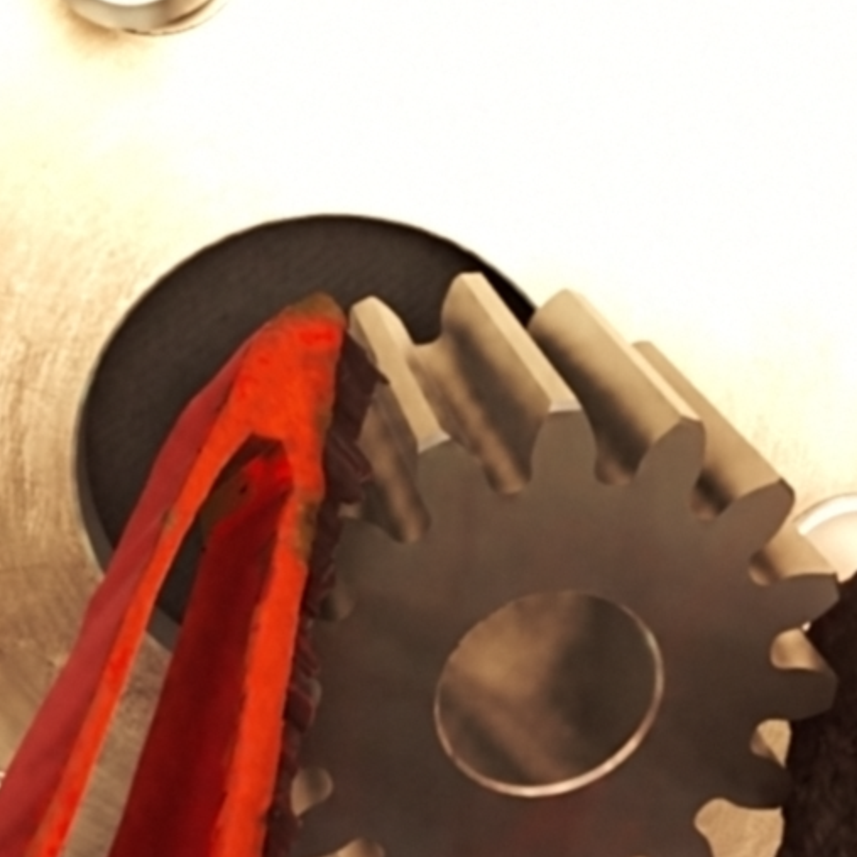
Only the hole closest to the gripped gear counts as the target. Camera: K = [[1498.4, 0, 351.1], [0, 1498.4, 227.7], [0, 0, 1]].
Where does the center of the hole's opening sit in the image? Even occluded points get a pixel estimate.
(334, 469)
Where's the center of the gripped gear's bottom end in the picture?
(460, 514)
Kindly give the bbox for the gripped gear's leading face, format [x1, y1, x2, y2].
[205, 272, 701, 733]
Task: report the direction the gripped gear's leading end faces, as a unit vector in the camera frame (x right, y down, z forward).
[-0.17, -0.30, 0.94]
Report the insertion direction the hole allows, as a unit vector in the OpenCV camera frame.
[-0.05, -0.18, 0.98]
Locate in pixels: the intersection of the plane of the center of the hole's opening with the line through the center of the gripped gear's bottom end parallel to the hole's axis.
(432, 428)
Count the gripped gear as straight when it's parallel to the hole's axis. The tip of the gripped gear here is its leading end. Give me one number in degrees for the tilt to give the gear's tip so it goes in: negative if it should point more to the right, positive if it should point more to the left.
-5°
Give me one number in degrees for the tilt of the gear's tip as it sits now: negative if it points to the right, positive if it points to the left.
+5°
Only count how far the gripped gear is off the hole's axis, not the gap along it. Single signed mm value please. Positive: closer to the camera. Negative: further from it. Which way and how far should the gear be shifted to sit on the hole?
-2.0
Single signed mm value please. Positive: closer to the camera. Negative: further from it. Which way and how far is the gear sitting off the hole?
2.0
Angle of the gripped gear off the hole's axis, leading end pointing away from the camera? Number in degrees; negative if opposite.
-9
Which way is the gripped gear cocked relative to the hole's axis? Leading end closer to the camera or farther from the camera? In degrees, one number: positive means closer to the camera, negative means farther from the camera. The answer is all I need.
9
